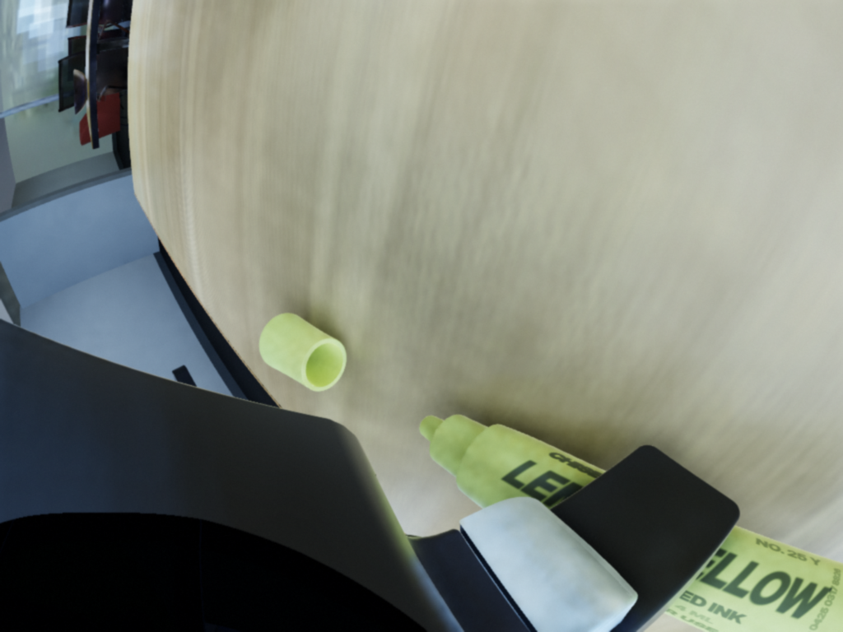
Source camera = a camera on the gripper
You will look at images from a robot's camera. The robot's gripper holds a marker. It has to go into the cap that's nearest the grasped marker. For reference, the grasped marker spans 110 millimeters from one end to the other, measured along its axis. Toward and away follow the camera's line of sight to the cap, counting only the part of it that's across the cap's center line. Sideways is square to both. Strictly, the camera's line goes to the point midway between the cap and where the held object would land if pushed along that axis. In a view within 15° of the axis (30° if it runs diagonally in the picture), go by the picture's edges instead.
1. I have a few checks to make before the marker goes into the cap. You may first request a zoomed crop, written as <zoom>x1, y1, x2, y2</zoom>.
<zoom>270, 250, 580, 560</zoom>
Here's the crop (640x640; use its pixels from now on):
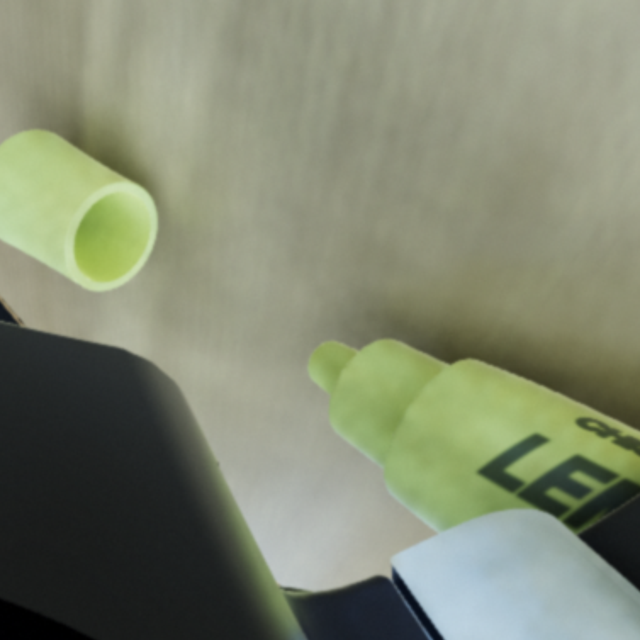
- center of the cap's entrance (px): [113, 237]
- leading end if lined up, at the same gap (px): [294, 337]
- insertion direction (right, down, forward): [-0.77, -0.26, 0.58]
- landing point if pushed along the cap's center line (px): [135, 255]

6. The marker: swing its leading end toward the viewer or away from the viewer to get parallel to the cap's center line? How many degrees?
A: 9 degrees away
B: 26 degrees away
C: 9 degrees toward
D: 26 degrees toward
C

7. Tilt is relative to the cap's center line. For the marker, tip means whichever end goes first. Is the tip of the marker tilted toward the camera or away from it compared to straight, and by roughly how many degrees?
Away from the camera, 9°

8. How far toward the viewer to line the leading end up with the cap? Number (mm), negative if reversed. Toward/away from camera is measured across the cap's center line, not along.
5.4

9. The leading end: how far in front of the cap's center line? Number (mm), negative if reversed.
-5.4
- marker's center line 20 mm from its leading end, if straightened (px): [462, 428]
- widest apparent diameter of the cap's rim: 96 px
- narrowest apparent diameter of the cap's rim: 69 px
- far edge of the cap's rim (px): [142, 254]
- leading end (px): [312, 353]
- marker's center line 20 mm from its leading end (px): [446, 434]
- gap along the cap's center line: 32.3 mm
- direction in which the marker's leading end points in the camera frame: [-0.66, -0.23, 0.71]
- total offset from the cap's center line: 5.4 mm
